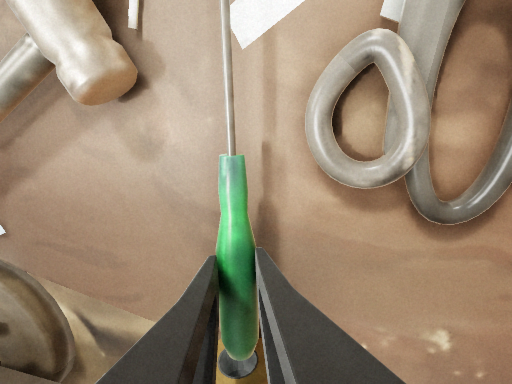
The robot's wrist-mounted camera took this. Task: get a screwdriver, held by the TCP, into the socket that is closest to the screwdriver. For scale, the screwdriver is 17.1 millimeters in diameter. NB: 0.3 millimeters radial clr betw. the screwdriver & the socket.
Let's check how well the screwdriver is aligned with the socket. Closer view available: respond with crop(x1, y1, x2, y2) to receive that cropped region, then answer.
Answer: crop(130, 174, 340, 384)
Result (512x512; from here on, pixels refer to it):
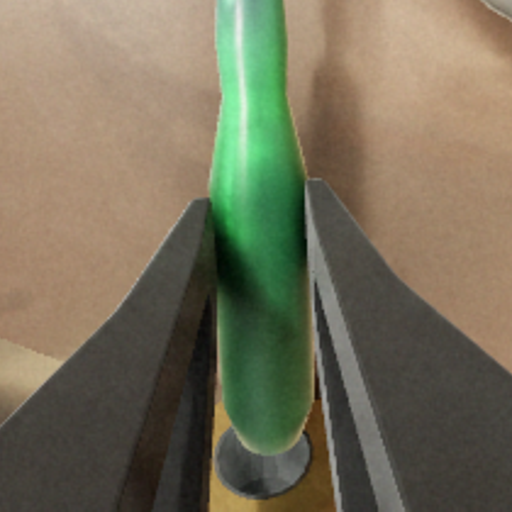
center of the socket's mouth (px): (263, 453)
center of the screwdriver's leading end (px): (270, 430)
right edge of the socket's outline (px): (309, 448)
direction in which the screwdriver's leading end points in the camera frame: [0.02, 0.96, 0.28]
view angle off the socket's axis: 43 deg
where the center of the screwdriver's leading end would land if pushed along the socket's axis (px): (272, 463)

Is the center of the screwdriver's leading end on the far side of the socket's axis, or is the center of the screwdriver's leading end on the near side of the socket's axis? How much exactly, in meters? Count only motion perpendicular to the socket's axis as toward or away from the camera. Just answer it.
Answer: 0.0025 m to the near side

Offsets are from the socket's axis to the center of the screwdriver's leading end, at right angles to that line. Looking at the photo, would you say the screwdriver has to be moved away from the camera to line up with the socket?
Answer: Yes

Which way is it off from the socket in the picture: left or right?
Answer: Right

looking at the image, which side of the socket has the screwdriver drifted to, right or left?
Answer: right

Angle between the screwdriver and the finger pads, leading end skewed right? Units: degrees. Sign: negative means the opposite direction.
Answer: -1

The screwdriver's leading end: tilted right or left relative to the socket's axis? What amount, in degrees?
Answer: 0 deg
